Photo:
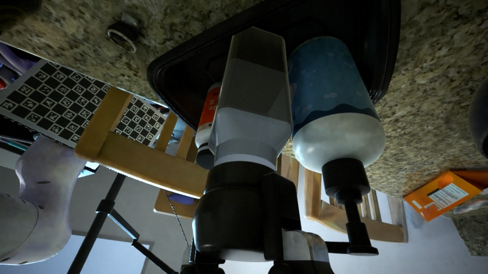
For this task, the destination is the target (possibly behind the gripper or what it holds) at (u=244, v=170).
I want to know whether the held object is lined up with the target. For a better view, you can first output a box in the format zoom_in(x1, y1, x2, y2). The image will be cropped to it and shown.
zoom_in(190, 120, 340, 270)
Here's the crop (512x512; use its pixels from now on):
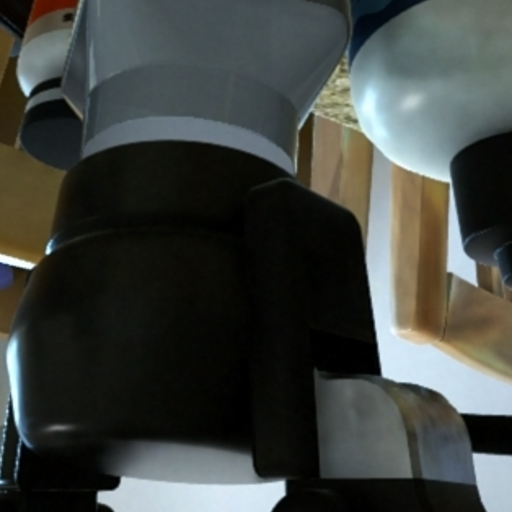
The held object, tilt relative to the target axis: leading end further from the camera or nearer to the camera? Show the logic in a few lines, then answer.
If it were straight, the held object would be seen about 67° from end-on
It's seen about 63° from end-on
Its tail end leans 67 - 63 = 4° nearer to the camera, so its leading end points further from the camera
Answer: further
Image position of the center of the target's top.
x=185, y=173
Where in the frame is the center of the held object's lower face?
x=185, y=204
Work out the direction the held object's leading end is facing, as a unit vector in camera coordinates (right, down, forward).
[0.08, -0.77, 0.63]
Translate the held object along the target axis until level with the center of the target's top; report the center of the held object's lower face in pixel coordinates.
x=188, y=173
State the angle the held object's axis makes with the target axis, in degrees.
4
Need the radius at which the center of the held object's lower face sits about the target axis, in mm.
0.5
